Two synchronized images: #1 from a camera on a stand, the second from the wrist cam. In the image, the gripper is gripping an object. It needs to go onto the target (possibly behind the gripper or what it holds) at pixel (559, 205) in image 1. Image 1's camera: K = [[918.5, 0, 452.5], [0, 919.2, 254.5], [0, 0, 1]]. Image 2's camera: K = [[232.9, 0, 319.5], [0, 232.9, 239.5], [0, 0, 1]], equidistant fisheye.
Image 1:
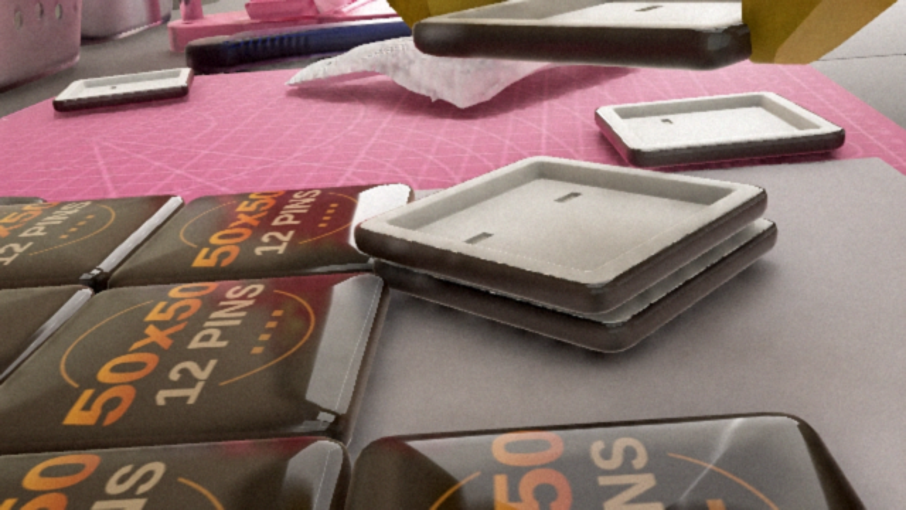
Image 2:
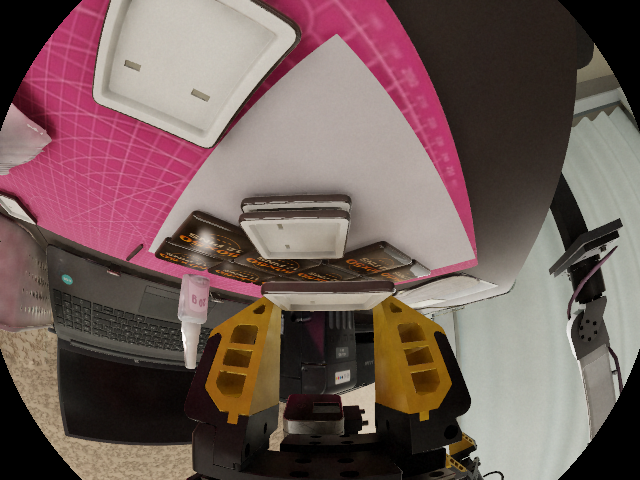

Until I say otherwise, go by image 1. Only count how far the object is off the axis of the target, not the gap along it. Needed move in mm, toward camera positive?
-5.2 mm
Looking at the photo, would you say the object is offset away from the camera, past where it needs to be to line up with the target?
No
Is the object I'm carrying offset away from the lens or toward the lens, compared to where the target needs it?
It's offset toward the lens.
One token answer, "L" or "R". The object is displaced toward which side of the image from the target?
R
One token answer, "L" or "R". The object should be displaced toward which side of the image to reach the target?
L
